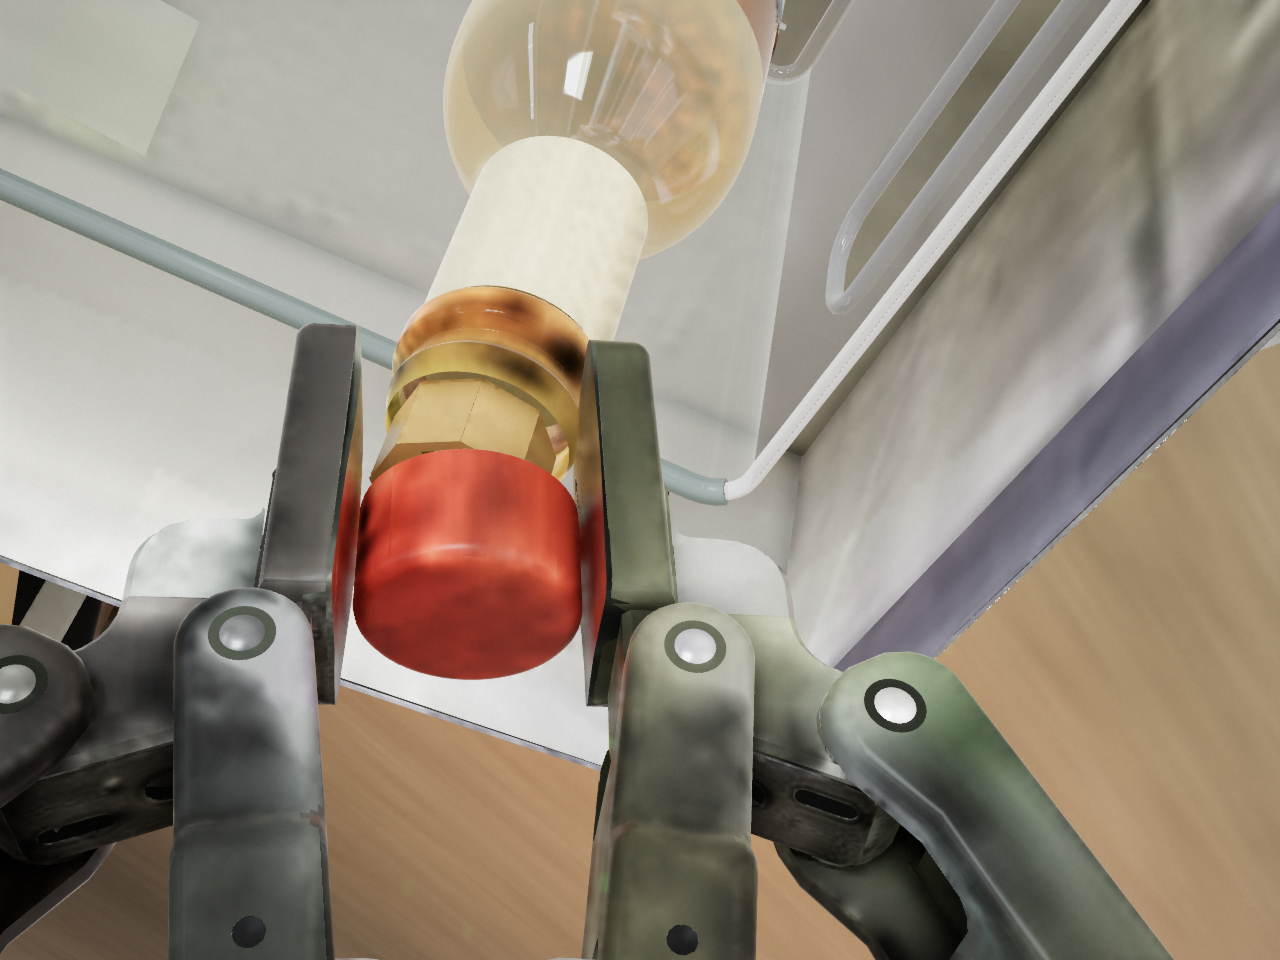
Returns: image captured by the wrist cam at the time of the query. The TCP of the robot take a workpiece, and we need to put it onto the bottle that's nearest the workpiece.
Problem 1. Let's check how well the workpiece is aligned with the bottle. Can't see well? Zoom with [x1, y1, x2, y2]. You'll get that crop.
[310, 250, 740, 680]
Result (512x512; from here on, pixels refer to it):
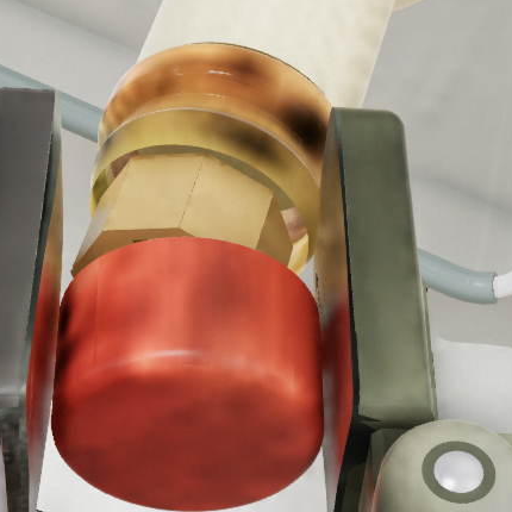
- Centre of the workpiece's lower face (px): (190, 321)
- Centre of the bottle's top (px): (171, 297)
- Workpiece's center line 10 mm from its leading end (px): (187, 409)
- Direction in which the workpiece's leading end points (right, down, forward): [-0.04, -0.77, 0.63]
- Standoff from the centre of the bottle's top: 3.8 mm
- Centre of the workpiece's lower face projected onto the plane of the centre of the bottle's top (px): (200, 291)
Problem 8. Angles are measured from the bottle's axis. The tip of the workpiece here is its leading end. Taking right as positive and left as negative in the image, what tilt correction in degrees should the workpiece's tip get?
13°
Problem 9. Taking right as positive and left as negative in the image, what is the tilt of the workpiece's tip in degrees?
-13°
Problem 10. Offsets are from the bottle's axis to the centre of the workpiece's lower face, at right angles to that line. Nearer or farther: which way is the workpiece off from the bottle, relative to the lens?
Nearer
